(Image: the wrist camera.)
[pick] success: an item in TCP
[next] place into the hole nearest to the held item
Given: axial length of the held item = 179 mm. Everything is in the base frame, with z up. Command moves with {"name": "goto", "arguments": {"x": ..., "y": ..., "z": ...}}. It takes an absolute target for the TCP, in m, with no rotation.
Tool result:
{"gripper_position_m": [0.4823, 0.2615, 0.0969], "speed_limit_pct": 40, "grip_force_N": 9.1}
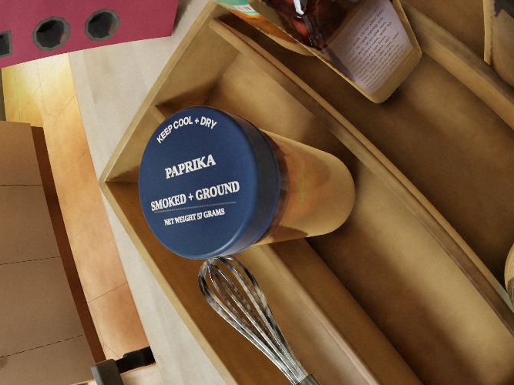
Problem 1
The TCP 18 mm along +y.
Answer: {"name": "goto", "arguments": {"x": 0.4823, "y": 0.2795, "z": 0.0969}}

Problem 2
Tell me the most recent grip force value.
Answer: 9.1 N
